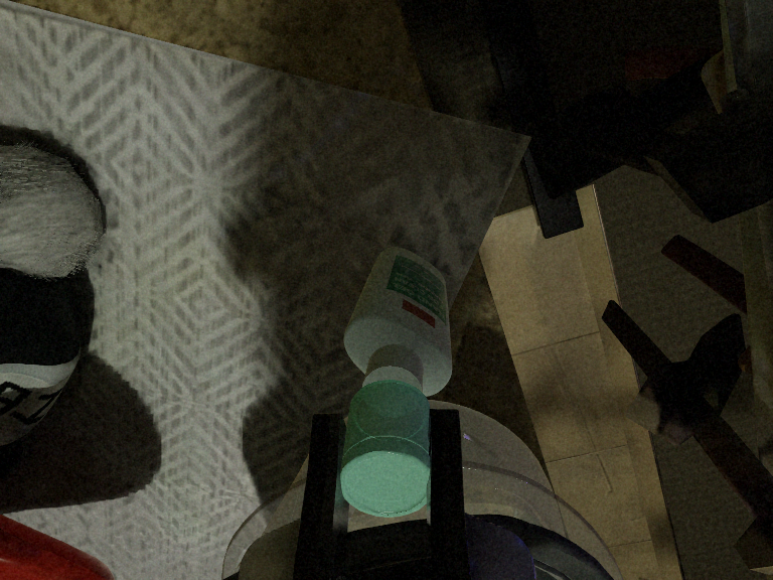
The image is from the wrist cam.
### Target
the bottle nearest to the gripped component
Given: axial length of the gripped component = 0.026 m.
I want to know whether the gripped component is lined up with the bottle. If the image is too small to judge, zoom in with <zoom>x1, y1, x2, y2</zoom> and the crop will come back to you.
<zoom>300, 320, 490, 510</zoom>
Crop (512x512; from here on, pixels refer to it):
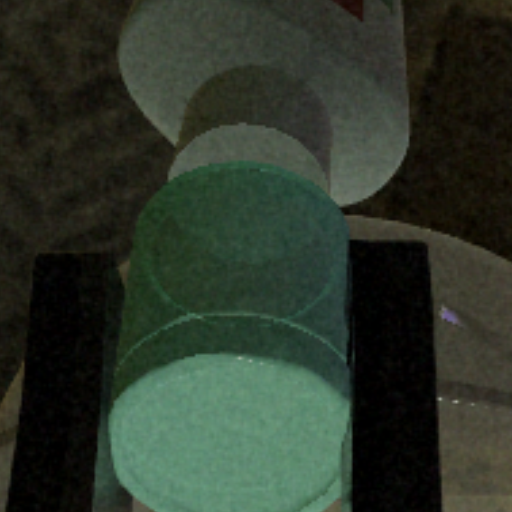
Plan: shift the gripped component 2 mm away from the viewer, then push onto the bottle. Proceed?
No. That move goes the wrong way. Tilt the gripped component's back end 4.1 deg to the left and 5.7 deg toward the viewer, pivoting on its leading end. Shift the gripped component 2 mm toward the viewer. Then slide it straight on.
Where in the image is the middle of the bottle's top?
[247, 195]
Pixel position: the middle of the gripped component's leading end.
[242, 245]
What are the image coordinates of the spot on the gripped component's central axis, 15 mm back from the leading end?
[238, 356]
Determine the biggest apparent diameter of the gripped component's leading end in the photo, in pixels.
217
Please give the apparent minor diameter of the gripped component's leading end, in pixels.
166
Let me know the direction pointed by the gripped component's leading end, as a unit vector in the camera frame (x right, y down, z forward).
[0.03, -0.46, 0.89]
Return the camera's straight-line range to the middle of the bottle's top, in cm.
14.1 cm
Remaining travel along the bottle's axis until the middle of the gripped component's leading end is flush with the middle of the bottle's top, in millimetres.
6 mm
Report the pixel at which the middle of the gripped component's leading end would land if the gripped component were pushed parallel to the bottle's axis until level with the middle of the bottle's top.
[247, 209]
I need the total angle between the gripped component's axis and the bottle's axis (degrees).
7.0
